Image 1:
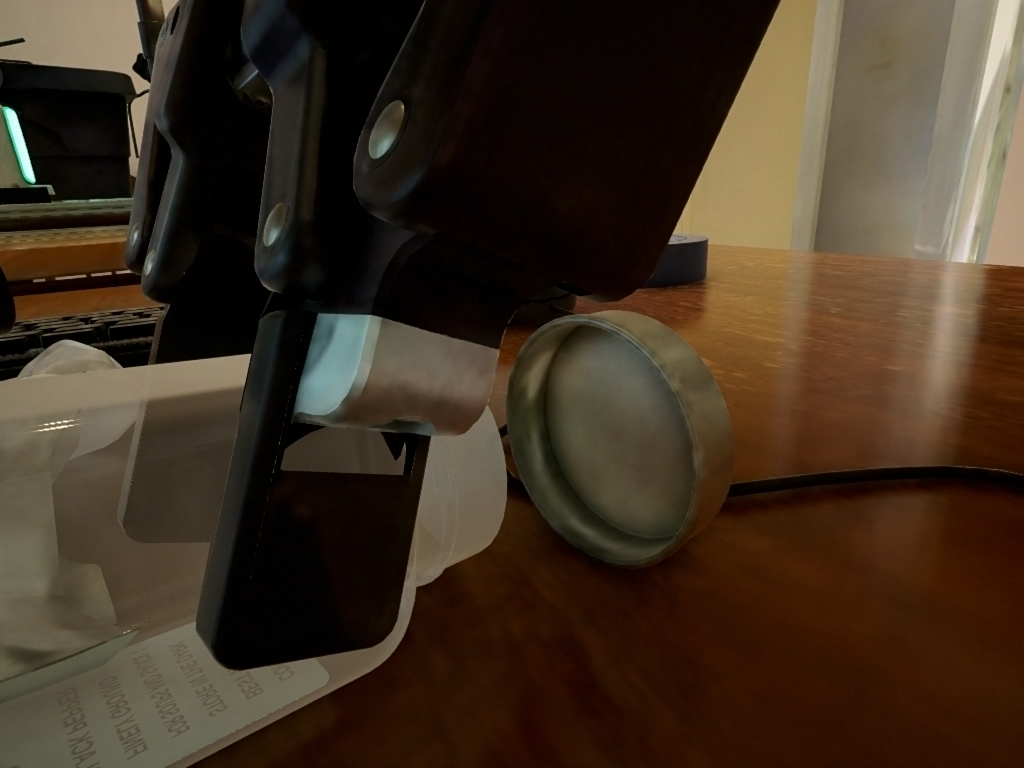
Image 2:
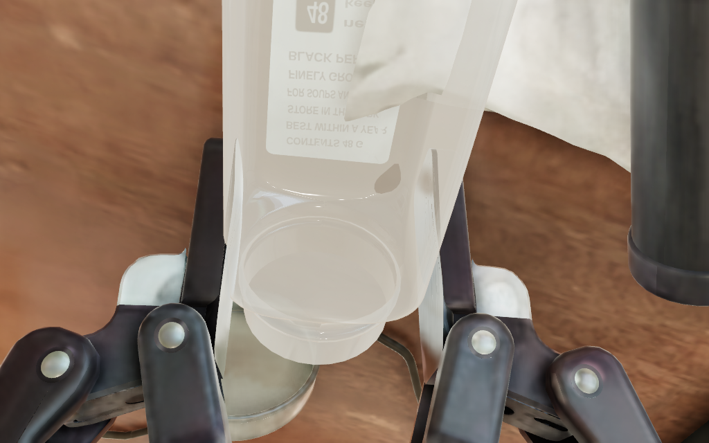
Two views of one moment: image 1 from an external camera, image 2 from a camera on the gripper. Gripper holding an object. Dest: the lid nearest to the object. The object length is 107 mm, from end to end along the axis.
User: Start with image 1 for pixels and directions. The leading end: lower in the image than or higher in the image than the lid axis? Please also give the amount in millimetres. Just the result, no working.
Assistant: 7.1 mm higher

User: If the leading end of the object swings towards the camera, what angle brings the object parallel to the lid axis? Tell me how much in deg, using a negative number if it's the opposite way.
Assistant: 2

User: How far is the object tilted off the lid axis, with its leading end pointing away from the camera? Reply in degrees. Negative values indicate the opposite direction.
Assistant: 2

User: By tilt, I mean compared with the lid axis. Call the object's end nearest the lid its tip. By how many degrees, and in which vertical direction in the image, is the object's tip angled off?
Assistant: 3° down

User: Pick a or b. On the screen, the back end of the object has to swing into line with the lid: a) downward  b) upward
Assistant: a

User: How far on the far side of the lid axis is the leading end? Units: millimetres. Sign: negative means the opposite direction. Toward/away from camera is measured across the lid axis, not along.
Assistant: 17.9

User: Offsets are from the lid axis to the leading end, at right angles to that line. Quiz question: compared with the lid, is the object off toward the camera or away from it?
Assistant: Away from it
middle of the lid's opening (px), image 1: (587, 444)
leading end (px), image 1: (444, 455)
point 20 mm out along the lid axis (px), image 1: (497, 481)
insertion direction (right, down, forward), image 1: [0.77, -0.22, 0.60]
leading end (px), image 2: (316, 304)
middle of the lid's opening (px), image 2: (237, 346)
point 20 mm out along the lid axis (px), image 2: (239, 293)
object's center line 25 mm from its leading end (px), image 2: (326, 234)
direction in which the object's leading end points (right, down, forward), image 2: [-0.13, 0.72, 0.68]
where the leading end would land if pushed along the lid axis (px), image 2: (309, 349)
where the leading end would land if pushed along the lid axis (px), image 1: (517, 429)
